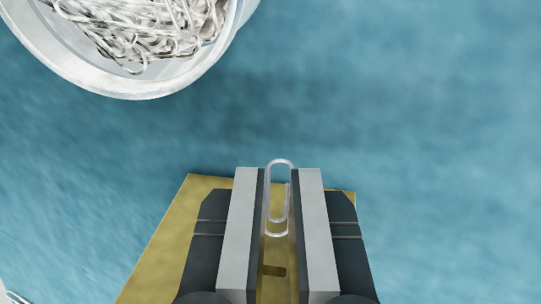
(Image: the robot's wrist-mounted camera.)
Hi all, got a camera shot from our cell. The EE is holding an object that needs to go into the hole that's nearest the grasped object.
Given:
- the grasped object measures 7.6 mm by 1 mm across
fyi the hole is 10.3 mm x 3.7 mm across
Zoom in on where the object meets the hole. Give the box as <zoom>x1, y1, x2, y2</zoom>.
<zoom>200, 120, 380, 300</zoom>
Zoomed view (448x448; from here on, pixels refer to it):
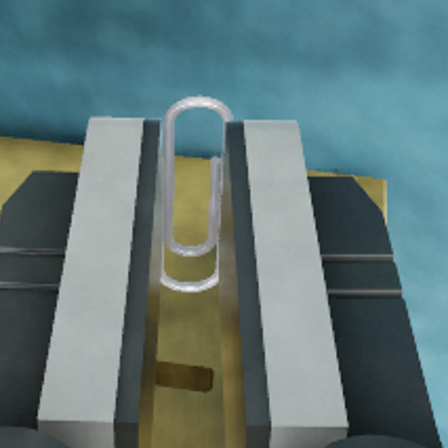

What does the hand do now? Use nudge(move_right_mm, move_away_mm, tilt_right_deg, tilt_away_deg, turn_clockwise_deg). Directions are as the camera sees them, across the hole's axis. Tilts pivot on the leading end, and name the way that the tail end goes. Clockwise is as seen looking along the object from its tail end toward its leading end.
nudge(-1.9, -1.6, 0, 10, 9)

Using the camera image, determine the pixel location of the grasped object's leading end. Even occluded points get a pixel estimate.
(189, 290)

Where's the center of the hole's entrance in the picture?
(169, 374)

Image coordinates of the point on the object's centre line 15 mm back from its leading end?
(191, 199)

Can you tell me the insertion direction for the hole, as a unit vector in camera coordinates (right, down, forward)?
[-0.02, 0.85, 0.53]

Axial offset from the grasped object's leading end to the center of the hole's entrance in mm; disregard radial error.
11.7 mm

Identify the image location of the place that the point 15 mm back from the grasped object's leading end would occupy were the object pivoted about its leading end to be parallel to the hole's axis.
(192, 181)

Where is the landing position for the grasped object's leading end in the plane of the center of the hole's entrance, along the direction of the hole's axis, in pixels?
(186, 364)
